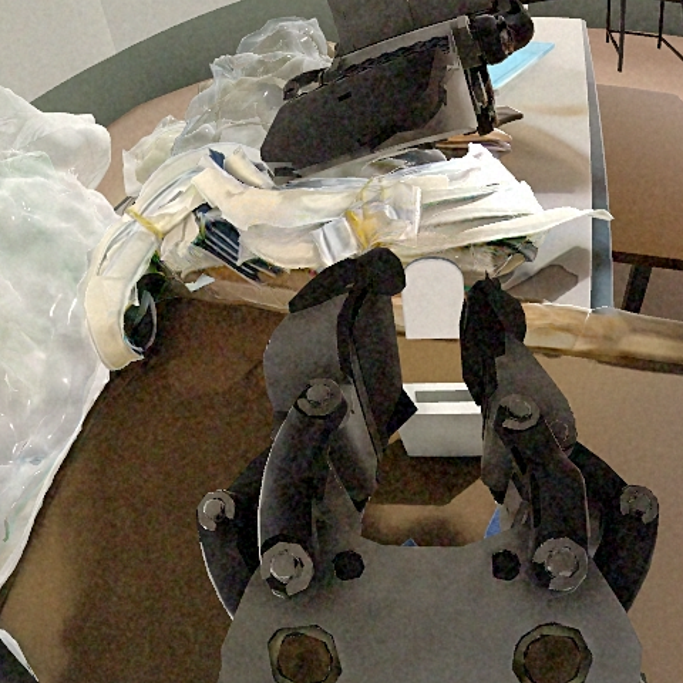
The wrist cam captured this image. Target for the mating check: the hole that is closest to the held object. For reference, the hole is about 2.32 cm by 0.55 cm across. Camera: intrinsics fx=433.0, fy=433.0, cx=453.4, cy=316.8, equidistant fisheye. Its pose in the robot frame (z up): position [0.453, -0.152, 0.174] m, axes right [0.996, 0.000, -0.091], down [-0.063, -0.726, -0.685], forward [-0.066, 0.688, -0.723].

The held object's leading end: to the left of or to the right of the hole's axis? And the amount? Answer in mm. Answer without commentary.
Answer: 1.0 mm right
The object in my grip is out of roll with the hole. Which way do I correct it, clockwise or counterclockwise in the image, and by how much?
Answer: Clockwise, by 3.5°.
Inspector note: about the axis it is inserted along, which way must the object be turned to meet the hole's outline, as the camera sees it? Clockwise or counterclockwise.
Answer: clockwise
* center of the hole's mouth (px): (443, 396)
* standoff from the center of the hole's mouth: 27.9 mm
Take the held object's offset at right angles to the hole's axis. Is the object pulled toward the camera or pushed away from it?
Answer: pushed
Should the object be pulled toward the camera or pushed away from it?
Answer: pulled
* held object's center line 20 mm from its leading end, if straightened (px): (427, 293)
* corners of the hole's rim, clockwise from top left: (414, 390), (474, 389), (474, 401), (413, 402)
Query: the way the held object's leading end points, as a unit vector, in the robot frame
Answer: [-0.10, 0.10, -0.99]
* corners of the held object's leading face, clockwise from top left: (406, 335), (463, 334), (464, 338), (406, 339)
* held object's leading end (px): (435, 336)
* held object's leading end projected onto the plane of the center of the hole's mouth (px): (444, 383)
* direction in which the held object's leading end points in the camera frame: [-0.01, 0.61, 0.79]
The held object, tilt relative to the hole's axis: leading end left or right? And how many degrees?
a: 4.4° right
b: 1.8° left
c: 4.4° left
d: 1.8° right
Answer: c
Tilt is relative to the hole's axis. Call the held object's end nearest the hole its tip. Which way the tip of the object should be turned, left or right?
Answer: It should be turned to the right.
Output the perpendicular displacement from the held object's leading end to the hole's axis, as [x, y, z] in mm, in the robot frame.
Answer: [0.0, -5.8, 0.0]
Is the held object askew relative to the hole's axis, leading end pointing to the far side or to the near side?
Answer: far side
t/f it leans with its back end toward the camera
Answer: true
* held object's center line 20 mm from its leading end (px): (433, 298)
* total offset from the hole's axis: 5.8 mm
